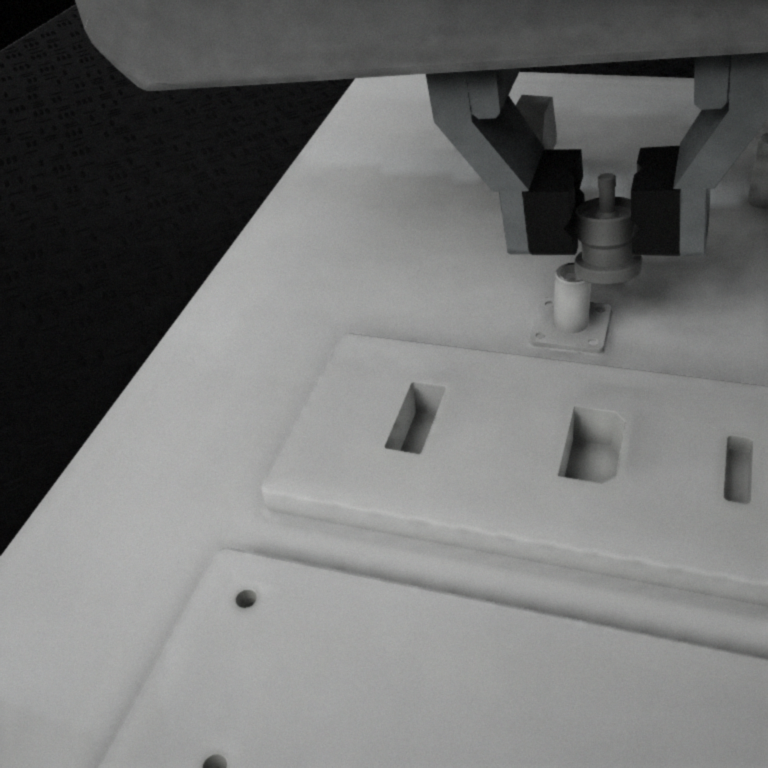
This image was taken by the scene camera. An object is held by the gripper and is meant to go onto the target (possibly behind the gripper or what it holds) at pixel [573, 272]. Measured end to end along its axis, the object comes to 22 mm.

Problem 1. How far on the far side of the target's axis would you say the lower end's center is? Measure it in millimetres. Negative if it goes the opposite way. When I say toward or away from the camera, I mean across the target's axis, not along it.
-4.3
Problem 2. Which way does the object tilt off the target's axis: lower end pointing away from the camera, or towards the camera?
Towards
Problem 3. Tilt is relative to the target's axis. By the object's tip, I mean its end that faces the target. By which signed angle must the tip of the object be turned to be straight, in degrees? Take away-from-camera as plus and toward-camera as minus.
+10°
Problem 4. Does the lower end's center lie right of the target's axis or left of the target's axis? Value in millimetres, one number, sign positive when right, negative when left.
7.7
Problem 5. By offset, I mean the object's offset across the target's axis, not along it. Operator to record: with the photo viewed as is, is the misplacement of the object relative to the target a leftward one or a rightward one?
Rightward
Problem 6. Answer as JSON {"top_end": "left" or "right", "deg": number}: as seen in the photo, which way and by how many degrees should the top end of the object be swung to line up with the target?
{"top_end": "right", "deg": 5}
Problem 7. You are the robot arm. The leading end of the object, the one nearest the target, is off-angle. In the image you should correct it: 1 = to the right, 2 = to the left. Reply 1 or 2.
2
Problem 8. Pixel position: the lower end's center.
(608, 270)
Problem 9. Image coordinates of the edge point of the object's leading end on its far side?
(609, 256)
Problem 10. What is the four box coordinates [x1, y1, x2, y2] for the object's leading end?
[574, 256, 642, 285]
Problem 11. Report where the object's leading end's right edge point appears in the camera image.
(642, 269)
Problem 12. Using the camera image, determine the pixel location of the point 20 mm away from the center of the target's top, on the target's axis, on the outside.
(577, 196)
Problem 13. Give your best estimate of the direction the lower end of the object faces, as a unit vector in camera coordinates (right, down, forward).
[0.14, 0.84, 0.52]
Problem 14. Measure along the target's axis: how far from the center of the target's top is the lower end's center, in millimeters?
3.8 mm
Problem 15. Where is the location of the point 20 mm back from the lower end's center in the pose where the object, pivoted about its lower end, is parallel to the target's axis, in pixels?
(614, 192)
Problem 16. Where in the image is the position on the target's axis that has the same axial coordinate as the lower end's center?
(574, 258)
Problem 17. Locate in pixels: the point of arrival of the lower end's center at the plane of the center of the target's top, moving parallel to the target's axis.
(607, 284)
